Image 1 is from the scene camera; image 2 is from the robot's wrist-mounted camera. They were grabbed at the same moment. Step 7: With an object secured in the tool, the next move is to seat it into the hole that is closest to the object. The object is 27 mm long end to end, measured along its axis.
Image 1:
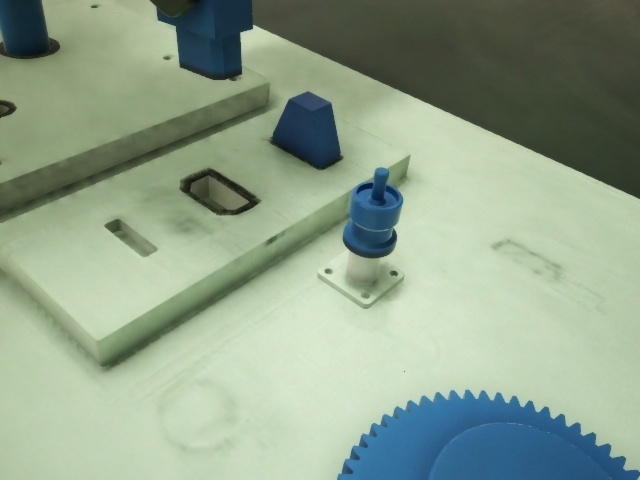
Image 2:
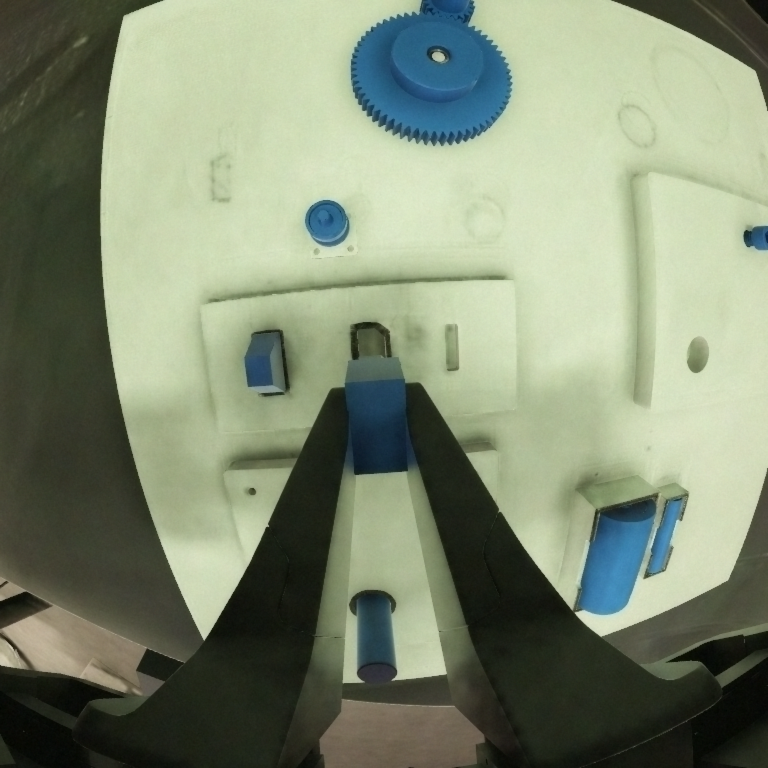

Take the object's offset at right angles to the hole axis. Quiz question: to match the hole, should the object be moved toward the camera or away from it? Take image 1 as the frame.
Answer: Toward it

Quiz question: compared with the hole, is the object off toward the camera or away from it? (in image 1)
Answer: Away from it

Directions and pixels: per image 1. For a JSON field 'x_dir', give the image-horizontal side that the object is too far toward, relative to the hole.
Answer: left

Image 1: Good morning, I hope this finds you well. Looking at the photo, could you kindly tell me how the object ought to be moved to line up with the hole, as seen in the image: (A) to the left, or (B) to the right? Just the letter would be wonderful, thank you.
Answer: B

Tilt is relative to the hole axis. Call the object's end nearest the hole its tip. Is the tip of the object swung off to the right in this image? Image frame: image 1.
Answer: Yes.

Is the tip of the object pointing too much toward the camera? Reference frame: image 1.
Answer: Yes
